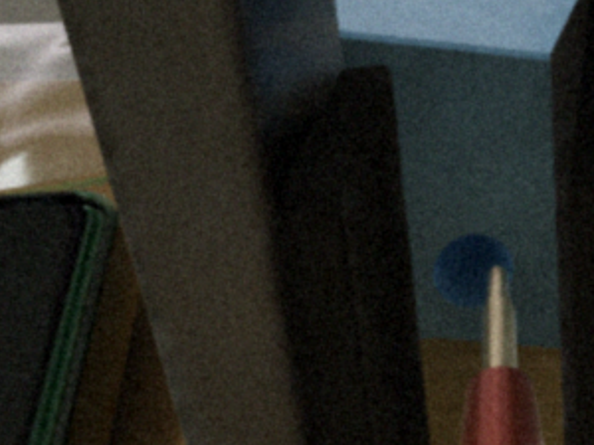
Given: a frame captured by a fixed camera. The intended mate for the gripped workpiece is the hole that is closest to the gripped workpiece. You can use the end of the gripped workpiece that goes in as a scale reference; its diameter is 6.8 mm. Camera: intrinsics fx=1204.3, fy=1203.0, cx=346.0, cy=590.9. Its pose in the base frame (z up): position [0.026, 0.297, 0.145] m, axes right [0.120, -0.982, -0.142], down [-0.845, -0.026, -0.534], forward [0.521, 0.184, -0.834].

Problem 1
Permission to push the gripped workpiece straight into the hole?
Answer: No. Tilt the gripped workpiece's rear end 7 deg to the right and 9 deg nearer to the camera, pivoting on its leading end. Shift the gripped workpiece 2.7 mm to the left and 3.2 mm further from the camera. Then slide it straight in.

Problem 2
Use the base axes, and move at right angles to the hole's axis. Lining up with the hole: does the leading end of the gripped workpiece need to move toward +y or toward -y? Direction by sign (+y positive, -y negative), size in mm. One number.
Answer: 2.2

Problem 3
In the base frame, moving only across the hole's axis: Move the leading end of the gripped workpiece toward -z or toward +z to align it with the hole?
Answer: -z

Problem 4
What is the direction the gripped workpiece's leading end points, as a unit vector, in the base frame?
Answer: [0.99, 0.07, -0.08]

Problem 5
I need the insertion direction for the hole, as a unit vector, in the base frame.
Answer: [0.96, 0.17, -0.24]
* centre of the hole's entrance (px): (473, 271)
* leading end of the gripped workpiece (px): (497, 263)
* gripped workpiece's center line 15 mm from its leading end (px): (499, 359)
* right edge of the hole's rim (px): (513, 261)
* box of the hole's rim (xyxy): [433, 234, 513, 307]
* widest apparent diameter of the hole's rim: 81 px
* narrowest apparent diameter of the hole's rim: 71 px
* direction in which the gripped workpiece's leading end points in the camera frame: [0.06, -0.80, 0.60]
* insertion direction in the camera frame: [-0.02, -0.68, 0.73]
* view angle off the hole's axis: 29 deg
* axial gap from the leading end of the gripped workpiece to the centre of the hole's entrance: 5.2 mm
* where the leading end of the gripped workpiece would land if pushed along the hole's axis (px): (492, 240)
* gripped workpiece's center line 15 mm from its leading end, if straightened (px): (514, 337)
